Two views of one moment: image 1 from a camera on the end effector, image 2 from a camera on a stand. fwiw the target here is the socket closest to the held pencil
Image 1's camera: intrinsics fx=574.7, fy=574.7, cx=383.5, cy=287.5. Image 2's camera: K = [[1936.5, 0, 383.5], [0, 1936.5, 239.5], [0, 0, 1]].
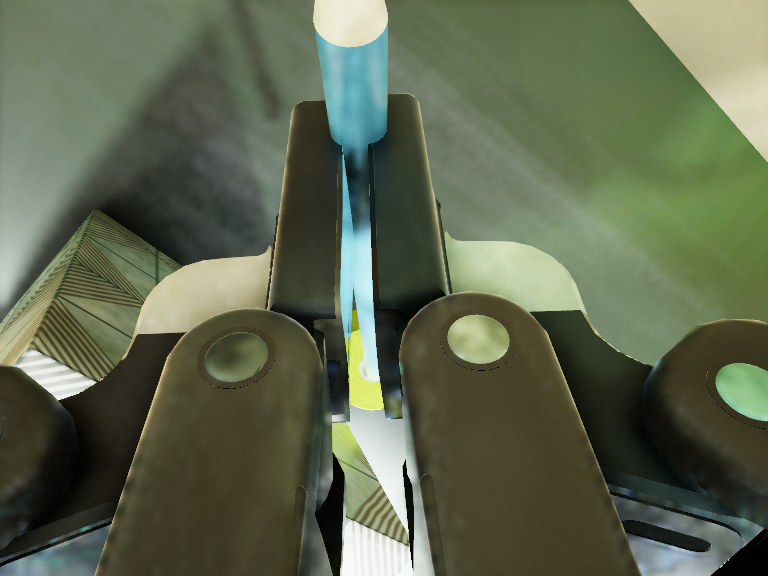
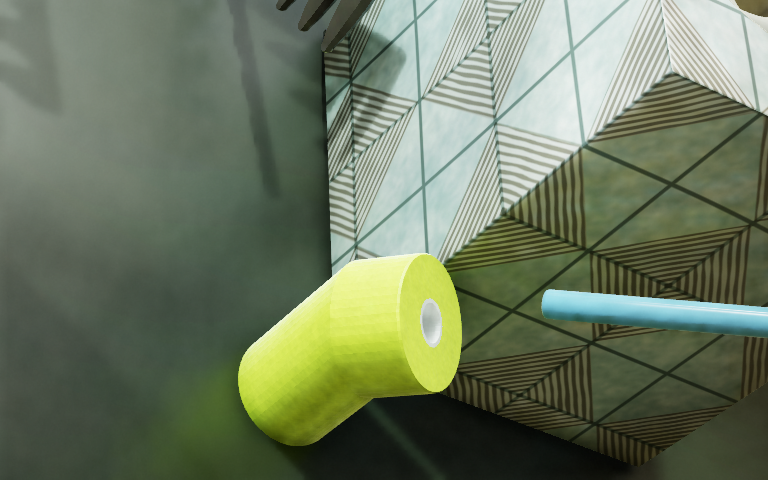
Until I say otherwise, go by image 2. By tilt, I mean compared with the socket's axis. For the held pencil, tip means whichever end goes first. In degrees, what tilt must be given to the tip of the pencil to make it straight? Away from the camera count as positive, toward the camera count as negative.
+9°
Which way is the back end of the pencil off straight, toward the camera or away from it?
Away from the camera, by 9°.
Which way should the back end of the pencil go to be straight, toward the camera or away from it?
Toward the camera, by 9°.
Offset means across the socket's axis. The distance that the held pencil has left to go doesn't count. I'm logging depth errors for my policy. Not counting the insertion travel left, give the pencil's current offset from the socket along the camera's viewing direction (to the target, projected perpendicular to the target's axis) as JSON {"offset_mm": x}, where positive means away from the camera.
{"offset_mm": 2.1}
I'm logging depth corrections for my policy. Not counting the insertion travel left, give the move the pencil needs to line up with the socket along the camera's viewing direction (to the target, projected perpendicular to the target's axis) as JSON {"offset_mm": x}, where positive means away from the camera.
{"offset_mm": -2.1}
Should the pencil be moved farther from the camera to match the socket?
No
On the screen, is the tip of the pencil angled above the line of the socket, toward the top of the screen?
Yes
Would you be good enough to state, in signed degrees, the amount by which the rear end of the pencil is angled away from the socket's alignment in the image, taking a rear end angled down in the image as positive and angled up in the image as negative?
+10°
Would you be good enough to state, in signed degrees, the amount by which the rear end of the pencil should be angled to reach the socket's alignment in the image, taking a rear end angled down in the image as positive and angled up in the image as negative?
-10°
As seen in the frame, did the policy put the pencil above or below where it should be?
Above
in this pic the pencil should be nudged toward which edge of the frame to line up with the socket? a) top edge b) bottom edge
b
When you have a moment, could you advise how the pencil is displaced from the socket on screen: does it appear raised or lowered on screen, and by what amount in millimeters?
Raised, 2.0 mm
